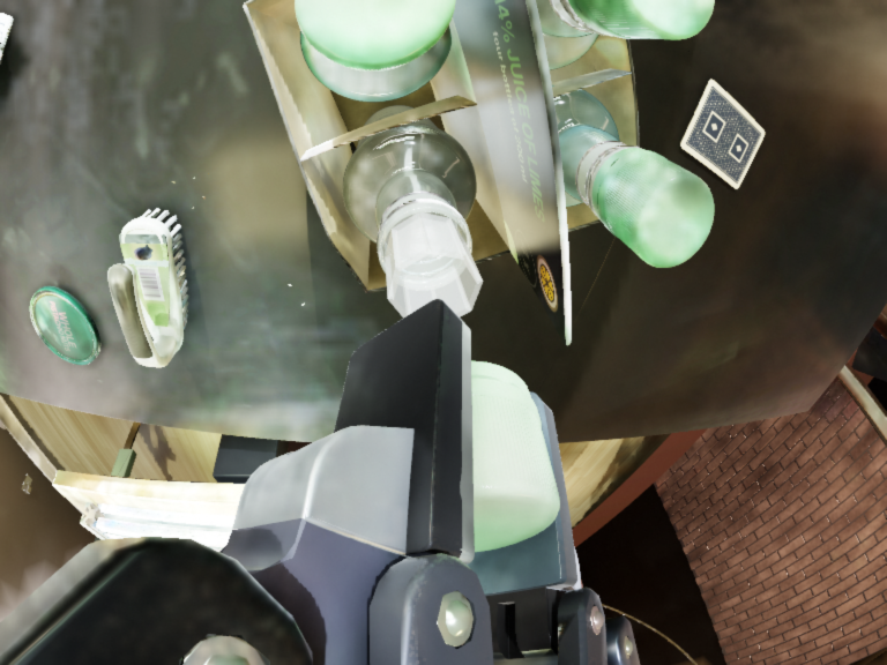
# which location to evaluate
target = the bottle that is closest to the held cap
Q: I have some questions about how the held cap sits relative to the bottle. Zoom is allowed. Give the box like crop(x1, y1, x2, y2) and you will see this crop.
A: crop(240, 170, 670, 600)
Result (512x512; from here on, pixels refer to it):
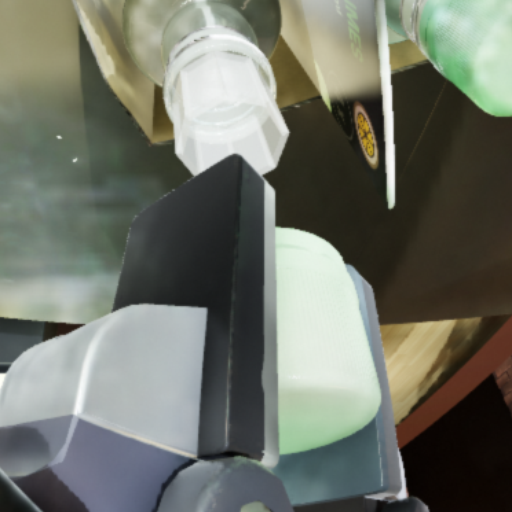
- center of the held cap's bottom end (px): [264, 286]
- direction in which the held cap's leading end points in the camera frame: [-0.07, -0.63, 0.77]
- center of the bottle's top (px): [232, 143]
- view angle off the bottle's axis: 34°
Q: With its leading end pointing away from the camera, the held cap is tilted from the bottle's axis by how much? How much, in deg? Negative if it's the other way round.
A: 1
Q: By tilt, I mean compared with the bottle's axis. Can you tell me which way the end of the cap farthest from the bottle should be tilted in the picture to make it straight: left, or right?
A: Right
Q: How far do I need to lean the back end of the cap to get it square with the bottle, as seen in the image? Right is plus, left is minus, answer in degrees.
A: 5°
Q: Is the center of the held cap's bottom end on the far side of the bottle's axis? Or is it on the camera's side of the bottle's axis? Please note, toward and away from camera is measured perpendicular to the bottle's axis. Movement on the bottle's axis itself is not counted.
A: far side
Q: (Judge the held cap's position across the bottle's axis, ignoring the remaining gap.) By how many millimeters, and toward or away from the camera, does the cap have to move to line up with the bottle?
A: 8.8 mm toward the camera.
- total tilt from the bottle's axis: 5°
